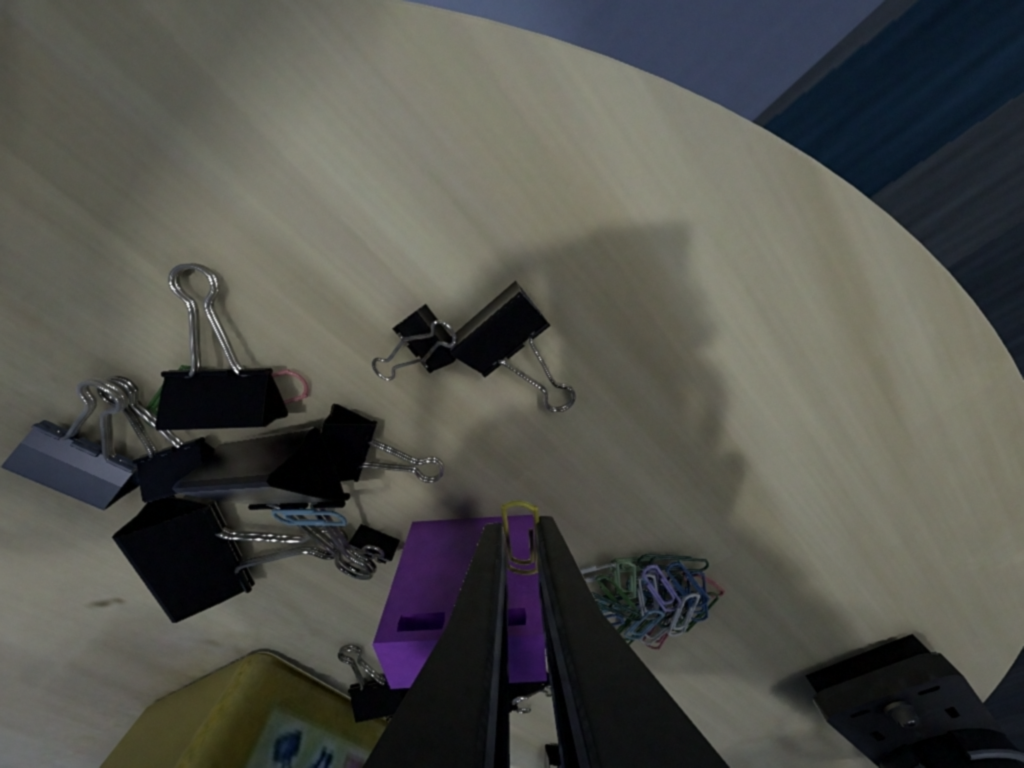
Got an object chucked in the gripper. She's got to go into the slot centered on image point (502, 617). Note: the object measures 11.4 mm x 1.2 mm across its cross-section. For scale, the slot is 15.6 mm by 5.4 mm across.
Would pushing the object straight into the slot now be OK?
No. Tilt the object's rear end 12.9 deg away from the camera, pivoting on its leading end. Turn it 8.9 deg counterclockwise, as seen from its rear end. Shift the object 8.1 mm left and 5.6 mm towards the camera. Then push it straight in.
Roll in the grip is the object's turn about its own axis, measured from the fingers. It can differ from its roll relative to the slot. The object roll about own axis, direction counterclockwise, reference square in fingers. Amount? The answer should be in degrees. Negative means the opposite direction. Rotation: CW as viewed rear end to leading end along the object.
-10.4
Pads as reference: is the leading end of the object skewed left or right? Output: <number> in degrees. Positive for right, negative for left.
0.8
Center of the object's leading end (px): (522,573)
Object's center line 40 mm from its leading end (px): (516,504)
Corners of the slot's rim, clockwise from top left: (479,610), (526,607), (527,624), (478,627)
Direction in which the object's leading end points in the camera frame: [0.06, 0.79, 0.62]
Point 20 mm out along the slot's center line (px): (497,577)
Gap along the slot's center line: 12.4 mm
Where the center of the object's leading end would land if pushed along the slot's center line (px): (524,597)
